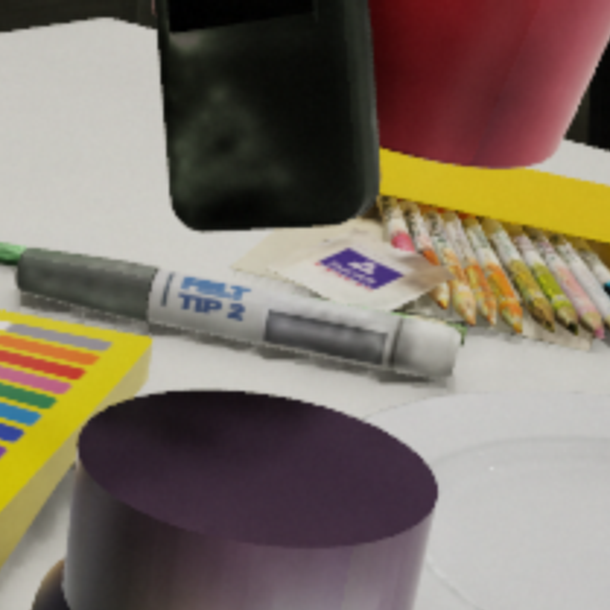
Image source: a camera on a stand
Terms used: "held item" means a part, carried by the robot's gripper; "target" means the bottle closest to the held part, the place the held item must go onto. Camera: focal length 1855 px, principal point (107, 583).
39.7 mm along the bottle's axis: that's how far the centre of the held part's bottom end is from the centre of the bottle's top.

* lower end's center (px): (355, 68)
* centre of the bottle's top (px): (258, 460)
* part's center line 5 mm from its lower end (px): (370, 28)
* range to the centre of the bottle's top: 21.4 cm
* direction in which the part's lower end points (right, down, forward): [-0.29, 0.79, 0.54]
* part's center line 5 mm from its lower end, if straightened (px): (362, 25)
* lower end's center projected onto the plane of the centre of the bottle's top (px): (302, 382)
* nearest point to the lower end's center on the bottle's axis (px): (313, 116)

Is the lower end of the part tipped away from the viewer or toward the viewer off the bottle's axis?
away

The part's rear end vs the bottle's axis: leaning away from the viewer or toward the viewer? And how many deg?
toward, 4 degrees

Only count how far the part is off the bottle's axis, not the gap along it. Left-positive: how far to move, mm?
3.7 mm

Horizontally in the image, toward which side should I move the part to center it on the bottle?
The left.

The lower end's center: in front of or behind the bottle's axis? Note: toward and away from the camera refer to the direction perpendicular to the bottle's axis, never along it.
behind

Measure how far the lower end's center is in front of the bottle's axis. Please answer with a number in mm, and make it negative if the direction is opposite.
-26.6
